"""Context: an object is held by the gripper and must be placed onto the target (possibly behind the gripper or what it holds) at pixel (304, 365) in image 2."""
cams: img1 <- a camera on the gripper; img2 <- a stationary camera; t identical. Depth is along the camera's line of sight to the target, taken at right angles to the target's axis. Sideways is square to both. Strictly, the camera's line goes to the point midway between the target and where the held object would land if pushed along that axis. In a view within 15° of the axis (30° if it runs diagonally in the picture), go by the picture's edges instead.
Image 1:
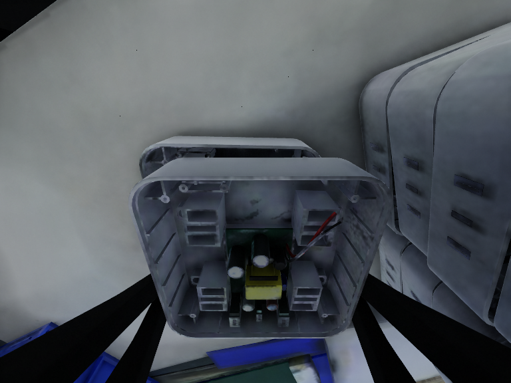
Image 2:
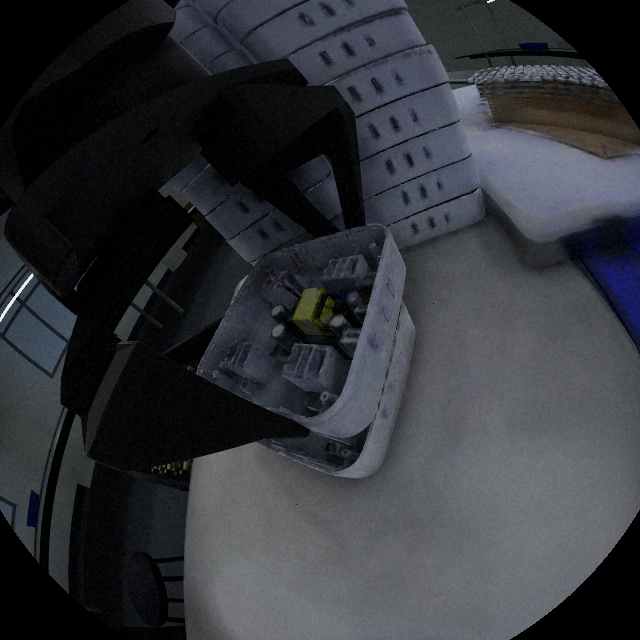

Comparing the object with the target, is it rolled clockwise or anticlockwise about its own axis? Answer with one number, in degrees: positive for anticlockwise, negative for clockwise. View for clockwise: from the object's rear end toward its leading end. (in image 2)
1
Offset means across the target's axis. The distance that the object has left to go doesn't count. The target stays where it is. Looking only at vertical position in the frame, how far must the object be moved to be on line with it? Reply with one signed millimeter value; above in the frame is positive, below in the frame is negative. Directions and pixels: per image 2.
-14.1 mm
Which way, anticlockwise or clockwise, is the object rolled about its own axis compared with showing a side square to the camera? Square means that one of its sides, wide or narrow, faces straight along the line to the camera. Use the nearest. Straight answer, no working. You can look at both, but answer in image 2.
Anticlockwise
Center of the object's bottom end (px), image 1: (258, 240)
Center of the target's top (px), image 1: (234, 225)
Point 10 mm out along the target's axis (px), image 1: (232, 237)
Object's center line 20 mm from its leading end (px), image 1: (259, 270)
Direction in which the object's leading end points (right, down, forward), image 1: [0.00, -0.43, 0.90]
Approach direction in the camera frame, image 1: [-0.01, -0.43, 0.90]
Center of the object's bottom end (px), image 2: (309, 333)
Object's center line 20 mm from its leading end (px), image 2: (285, 311)
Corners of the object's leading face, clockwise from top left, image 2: (281, 278), (409, 255), (367, 445), (222, 400)
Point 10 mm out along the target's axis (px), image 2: (293, 356)
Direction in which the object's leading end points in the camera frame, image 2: [0.53, 0.56, 0.64]
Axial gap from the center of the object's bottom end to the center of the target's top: 9.0 mm
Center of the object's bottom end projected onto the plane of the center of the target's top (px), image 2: (318, 342)
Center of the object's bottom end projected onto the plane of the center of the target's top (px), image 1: (258, 230)
